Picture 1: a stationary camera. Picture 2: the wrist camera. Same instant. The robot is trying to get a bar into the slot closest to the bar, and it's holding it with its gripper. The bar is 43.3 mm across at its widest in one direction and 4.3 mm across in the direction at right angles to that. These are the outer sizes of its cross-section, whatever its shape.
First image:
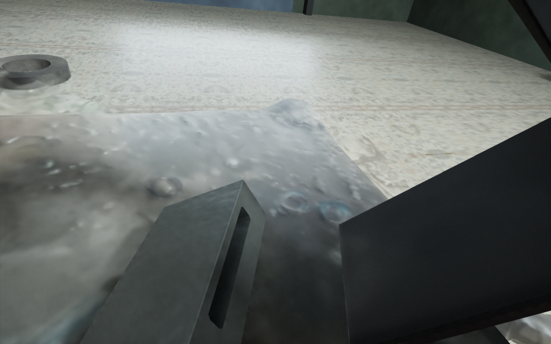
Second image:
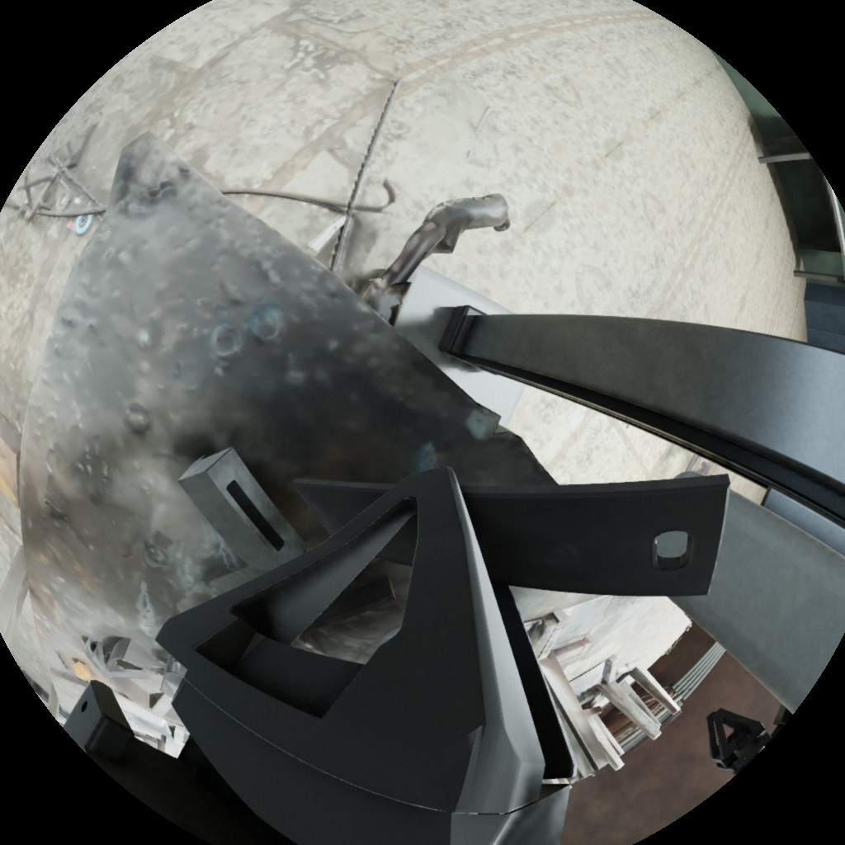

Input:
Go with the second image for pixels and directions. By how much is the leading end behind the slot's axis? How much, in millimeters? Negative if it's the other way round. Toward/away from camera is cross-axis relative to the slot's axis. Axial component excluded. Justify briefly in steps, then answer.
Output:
The second image: leading end at (319, 514), slot at (256, 517)
The first image: leading end at (345, 280), slot at (233, 257)
Let g be the gap along the axis, d the offset away from the second image's camera, and s the offset downward in the second image
s ≈ 1.6 mm
In the second image it looks 30.7 mm out along the axis: 0.54 g + 0.84 d - 0.01 s = 30.7
In the first image it looks 30.0 mm out along the axis: 0.85 g + 0.05 d - 0.52 s = 30.0
Solving: g = 35.5 mm, d = 13.8 mm
Final answer: 13.8
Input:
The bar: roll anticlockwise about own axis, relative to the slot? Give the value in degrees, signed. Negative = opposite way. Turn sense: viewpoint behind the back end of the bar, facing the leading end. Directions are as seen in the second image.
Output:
-1
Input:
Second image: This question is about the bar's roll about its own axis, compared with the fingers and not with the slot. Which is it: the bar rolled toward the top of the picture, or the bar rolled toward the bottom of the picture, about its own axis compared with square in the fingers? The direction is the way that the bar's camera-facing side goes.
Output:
Up
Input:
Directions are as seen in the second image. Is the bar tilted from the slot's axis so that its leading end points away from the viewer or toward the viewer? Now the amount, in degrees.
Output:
12° away
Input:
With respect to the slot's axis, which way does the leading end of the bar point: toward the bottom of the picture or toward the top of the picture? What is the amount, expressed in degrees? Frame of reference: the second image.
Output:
10° up
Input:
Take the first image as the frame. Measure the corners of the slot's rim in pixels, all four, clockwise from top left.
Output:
(241, 205), (250, 218), (221, 331), (207, 317)
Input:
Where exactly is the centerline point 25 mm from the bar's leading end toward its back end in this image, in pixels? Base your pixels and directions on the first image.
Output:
(428, 246)
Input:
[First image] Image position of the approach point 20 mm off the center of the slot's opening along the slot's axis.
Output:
(286, 244)
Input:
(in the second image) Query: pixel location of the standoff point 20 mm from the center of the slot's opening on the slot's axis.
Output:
(277, 515)
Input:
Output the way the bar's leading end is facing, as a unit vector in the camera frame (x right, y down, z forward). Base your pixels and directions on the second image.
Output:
[-0.76, 0.11, 0.64]
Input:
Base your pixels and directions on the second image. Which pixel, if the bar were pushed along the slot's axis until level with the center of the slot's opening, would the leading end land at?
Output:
(277, 518)
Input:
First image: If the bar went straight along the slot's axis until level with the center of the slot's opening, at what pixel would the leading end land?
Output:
(241, 300)
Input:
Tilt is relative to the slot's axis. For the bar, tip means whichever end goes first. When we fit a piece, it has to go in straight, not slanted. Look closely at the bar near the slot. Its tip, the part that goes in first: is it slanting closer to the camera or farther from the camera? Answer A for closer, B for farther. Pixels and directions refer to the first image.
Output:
B
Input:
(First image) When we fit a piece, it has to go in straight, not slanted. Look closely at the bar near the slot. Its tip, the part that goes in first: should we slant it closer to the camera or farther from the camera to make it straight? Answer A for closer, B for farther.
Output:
A
